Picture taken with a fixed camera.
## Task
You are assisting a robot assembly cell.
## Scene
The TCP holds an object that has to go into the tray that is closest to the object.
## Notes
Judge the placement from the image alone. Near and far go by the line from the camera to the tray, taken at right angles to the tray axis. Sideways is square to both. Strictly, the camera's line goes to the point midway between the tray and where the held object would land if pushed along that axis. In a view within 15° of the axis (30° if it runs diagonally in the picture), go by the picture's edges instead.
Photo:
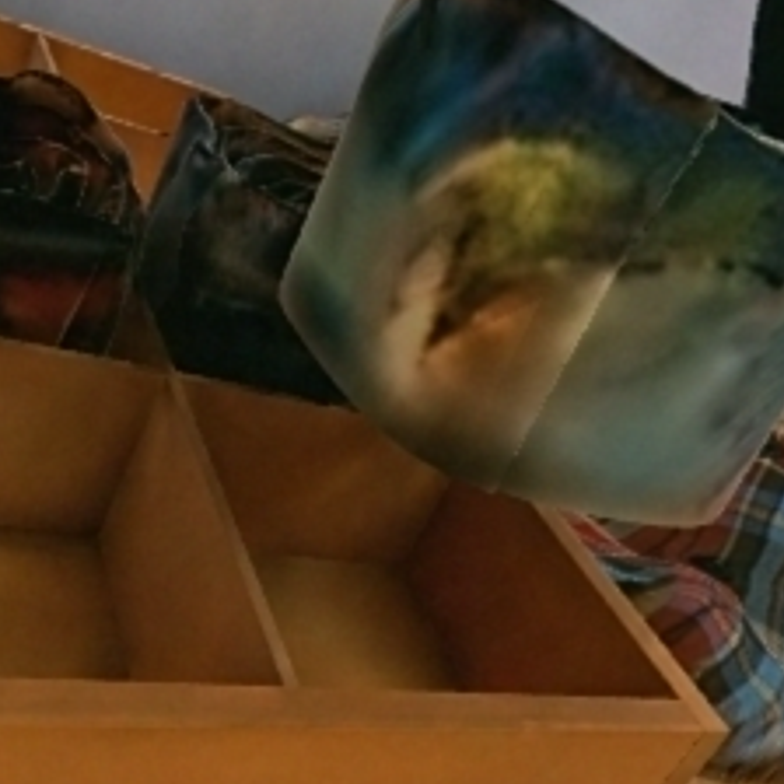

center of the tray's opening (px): [413, 529]
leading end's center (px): [491, 387]
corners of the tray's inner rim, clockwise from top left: [177, 377], [478, 435], [681, 703], [301, 691]
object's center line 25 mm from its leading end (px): [552, 268]
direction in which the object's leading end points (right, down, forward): [-0.38, 0.87, 0.32]
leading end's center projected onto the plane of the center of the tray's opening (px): [410, 526]
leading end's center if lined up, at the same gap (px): [494, 390]
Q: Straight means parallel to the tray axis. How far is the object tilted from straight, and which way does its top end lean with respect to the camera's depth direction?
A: 2 degrees, top end away from the camera
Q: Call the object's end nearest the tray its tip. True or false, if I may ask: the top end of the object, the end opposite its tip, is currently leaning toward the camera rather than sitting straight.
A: False
